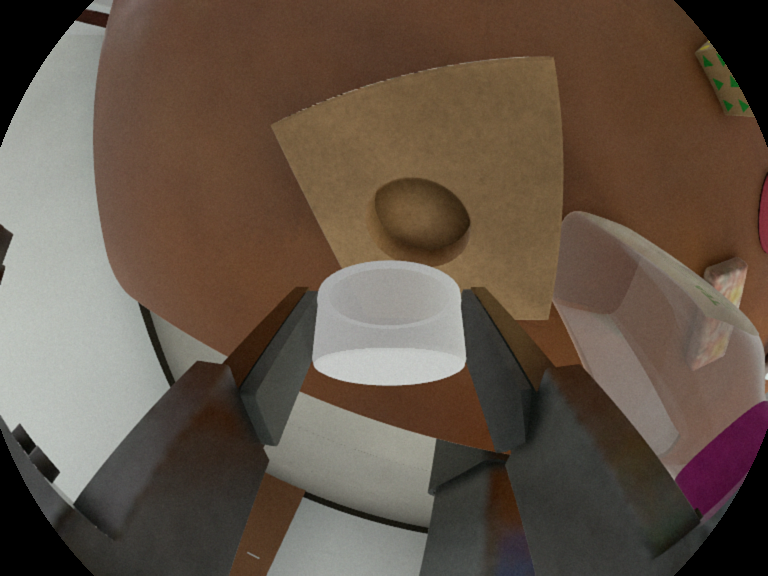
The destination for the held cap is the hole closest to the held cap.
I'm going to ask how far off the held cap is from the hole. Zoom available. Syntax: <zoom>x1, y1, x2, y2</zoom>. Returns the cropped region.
<zoom>260, 90, 580, 410</zoom>
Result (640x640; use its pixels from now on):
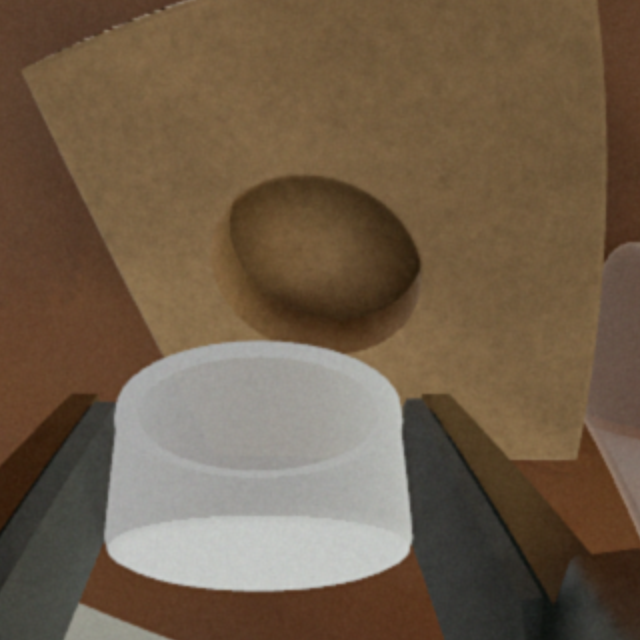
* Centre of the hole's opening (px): [313, 273]
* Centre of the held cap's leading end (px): [258, 424]
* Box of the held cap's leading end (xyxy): [116, 341, 400, 477]
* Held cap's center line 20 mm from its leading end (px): [258, 562]
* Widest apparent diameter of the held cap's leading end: 284 px
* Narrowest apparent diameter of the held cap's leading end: 136 px
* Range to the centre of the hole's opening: 10.8 cm
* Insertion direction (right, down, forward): [0.28, -0.71, 0.64]
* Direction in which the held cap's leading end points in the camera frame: [0.01, -0.86, 0.50]
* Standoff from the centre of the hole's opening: 38.1 mm
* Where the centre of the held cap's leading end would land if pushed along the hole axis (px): [312, 273]
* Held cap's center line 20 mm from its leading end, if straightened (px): [214, 545]
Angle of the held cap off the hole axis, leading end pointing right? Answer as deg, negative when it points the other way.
-18
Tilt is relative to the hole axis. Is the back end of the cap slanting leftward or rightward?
It slants rightward.
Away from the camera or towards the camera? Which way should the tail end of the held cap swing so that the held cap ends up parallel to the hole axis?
Towards
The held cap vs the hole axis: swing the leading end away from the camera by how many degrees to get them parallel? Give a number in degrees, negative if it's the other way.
9
